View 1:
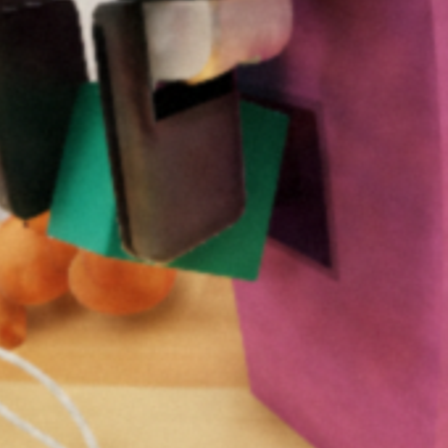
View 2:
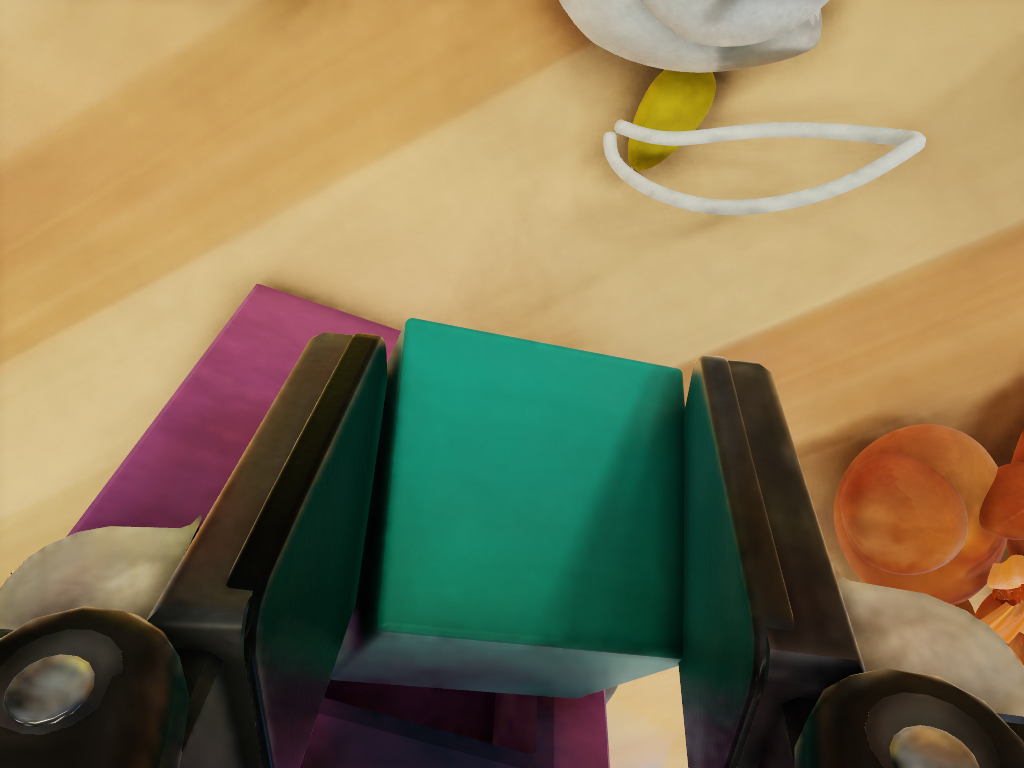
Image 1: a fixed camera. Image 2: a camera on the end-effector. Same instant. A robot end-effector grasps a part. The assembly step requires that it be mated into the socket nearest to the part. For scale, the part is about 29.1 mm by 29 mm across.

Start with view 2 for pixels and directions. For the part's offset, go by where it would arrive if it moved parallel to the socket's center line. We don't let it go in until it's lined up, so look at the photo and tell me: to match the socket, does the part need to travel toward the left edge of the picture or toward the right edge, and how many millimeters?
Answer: Toward the left edge, 2.1 mm

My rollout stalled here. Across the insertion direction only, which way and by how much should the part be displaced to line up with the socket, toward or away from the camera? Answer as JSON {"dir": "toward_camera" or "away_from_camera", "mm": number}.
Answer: {"dir": "toward_camera", "mm": 1.9}

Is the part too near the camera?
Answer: No

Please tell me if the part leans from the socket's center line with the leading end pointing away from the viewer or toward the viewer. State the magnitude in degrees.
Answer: away, 31°

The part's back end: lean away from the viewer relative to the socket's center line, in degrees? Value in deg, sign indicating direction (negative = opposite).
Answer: -31

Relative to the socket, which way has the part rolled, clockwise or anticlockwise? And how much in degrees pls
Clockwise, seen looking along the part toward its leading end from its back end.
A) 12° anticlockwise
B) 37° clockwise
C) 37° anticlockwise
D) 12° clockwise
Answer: A
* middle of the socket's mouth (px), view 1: (273, 173)
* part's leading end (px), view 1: (229, 193)
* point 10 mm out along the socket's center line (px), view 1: (230, 191)
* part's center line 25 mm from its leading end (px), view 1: (109, 164)
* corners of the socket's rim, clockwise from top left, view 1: (217, 87), (315, 111), (331, 270), (240, 221)
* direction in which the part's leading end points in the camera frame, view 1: [0.86, 0.16, 0.48]
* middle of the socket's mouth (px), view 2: (421, 617)
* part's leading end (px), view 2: (464, 561)
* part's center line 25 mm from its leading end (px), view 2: (535, 495)
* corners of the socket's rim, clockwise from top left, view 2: (328, 505), (540, 569), (536, 755), (263, 681)
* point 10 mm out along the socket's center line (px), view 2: (446, 557)
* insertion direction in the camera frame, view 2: [-0.33, 0.82, 0.47]
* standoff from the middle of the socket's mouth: 8.9 mm
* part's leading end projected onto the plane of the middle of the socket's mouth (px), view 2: (441, 614)
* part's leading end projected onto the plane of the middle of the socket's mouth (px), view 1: (266, 178)
